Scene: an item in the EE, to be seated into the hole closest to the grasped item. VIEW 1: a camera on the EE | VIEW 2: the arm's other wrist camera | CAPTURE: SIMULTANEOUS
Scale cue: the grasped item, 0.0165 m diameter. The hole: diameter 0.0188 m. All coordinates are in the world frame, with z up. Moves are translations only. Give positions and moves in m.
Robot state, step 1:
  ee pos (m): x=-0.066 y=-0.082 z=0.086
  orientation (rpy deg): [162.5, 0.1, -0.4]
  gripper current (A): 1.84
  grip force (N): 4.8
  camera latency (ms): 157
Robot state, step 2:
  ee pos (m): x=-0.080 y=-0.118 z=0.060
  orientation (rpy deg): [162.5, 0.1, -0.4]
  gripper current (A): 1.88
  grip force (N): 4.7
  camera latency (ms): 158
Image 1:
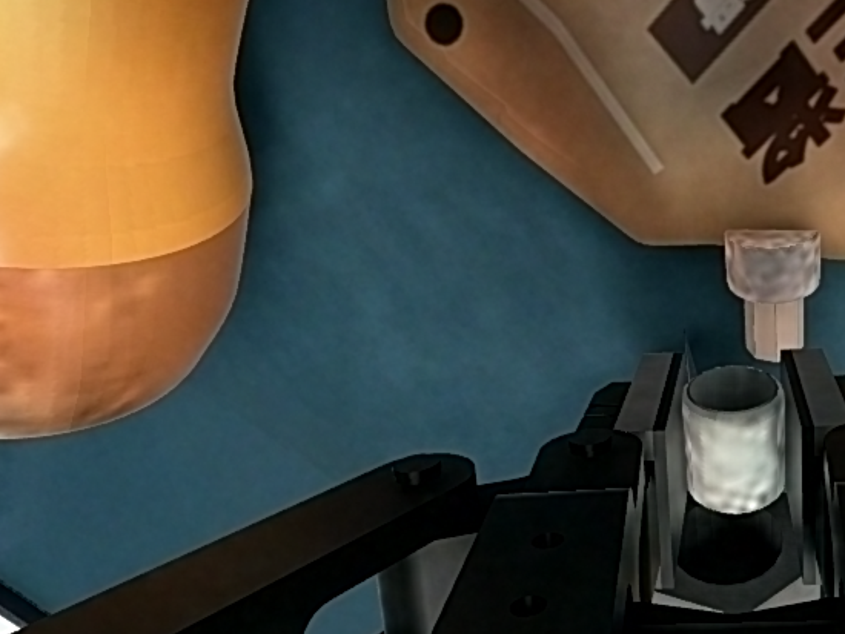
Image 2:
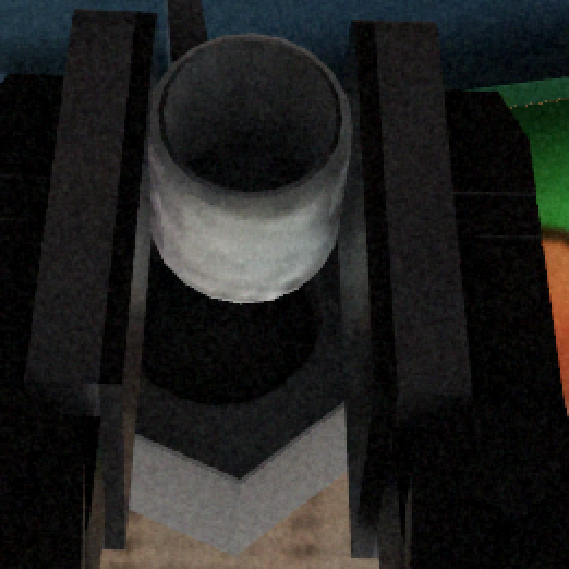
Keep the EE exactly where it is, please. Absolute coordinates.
x=-0.080 y=-0.118 z=0.060
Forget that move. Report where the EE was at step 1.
x=-0.066 y=-0.082 z=0.086
